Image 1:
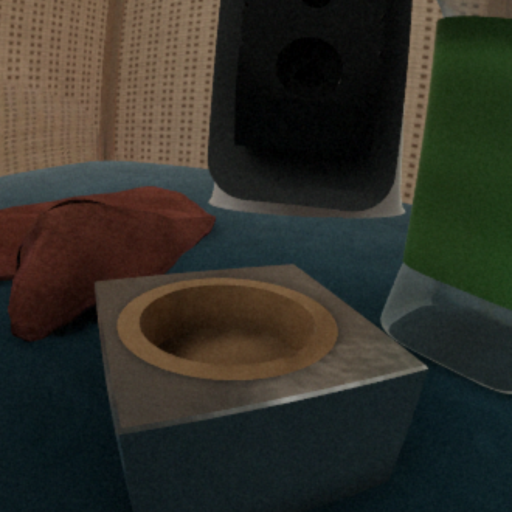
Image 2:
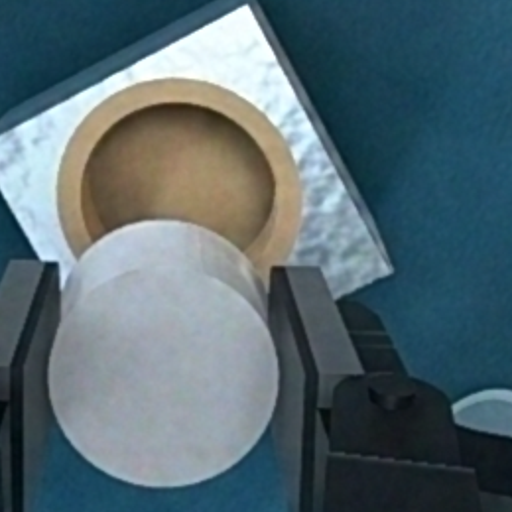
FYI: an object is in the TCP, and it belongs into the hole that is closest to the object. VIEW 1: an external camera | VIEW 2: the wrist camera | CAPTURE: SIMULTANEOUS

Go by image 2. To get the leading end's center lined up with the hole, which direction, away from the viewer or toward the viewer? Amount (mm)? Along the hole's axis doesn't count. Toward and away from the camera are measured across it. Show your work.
Image 2: leading end at (164, 328), hole at (178, 200)
Image 1: leading end at (307, 201), hole at (228, 317)
Let g be the gap along the axis, d the offset away from image 2's camera, and s the offset to the right in image 2
s ≈ 1.4 mm
In image 2 it looks 18.9 mm out along the axis: 0.3 g + 0.95 d - 0.01 s = 18.9
In image 1 it looks 20.0 mm out along the axis: 0.89 g - 0.14 d + 0.43 s = 20.0
Solving: g = 23.7 mm, d = 12.4 mm
So: toward, 12.4 mm

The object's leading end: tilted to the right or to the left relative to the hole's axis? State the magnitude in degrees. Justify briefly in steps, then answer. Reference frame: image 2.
Leading end at (164, 328)
10 mm back along its center line: (164, 353)
If it were straight, that would be at (160, 358)
The difference has a component of 3.1 px to the right
At about 7.21 px/mm, that's 3.1 / 7.21 = 0.4 mm
Its back end leans asin(0.4 / 10) = 2° that way, so its leading end points to the left
So: left, 2 degrees

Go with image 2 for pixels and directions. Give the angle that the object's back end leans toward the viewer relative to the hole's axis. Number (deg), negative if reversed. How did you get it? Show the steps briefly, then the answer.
If it were straight, the object would be seen about 24° from end-on
It's seen about 20° from end-on
Its back end leans 24 - 20 = 4° toward the viewer, so its leading end points away from the viewer
So: 4

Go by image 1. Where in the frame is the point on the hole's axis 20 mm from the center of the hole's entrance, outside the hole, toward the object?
(233, 214)

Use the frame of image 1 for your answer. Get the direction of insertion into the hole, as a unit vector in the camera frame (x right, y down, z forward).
[-0.08, 0.88, 0.46]

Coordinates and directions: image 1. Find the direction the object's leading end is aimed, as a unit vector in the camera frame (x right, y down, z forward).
[-0.02, 0.91, 0.41]

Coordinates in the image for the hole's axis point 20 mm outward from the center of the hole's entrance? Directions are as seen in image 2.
(170, 239)

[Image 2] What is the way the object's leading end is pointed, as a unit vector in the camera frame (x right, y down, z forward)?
[0.02, -0.11, 0.99]

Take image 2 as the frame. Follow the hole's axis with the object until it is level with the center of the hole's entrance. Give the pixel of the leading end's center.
(174, 270)

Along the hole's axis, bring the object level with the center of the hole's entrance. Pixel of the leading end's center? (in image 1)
(293, 326)

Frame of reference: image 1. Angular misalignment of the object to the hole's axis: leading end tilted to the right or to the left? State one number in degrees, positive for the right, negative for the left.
4
